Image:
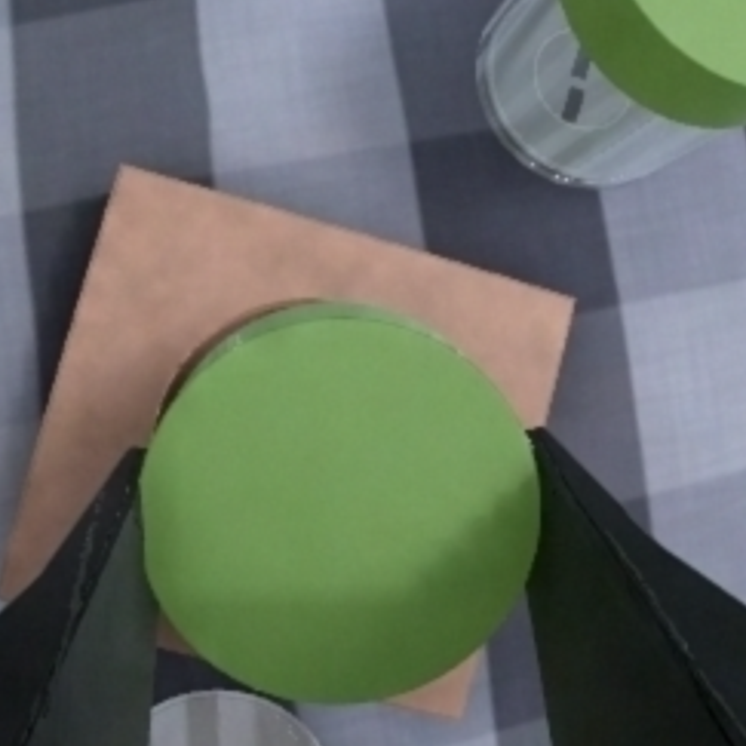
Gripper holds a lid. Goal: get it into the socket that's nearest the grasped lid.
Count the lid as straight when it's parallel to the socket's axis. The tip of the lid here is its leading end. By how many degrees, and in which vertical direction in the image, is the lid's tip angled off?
11° up

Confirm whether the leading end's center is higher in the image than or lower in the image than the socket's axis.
Lower

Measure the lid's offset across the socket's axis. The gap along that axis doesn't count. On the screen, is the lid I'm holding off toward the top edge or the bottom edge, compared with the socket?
bottom
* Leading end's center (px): [334, 478]
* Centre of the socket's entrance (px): [307, 454]
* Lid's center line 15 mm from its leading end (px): [338, 507]
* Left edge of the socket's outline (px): [150, 455]
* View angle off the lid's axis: 14°
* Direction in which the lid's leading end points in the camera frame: [0.06, -0.10, 0.99]

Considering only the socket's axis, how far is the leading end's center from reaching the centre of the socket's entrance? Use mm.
Hard to tell from nearly end-on: roughly 32 to 51 mm. A side view would settle it.
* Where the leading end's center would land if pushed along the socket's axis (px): [306, 467]
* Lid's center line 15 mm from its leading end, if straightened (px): [350, 484]
